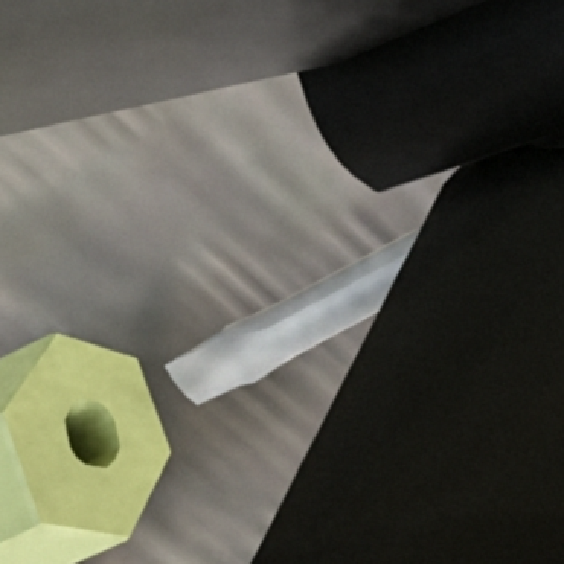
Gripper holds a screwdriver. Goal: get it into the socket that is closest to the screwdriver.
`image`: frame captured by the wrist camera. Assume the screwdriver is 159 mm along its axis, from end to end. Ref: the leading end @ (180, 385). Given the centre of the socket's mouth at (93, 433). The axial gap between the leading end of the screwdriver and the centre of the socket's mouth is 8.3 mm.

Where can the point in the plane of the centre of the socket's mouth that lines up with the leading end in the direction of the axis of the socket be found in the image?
(114, 416)

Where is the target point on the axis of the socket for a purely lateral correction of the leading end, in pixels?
(161, 402)

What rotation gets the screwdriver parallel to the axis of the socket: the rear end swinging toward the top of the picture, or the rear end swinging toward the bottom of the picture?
Down

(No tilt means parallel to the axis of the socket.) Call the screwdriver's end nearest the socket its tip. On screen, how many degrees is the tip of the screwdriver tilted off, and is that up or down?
3°, down

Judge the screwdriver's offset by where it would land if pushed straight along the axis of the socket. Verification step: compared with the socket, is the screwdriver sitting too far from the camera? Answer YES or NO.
YES

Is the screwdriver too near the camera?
No

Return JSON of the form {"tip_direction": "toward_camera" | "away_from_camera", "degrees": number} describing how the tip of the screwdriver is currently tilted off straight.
{"tip_direction": "toward_camera", "degrees": 7}

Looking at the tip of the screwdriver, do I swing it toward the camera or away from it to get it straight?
Away

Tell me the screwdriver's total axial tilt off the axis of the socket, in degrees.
8°
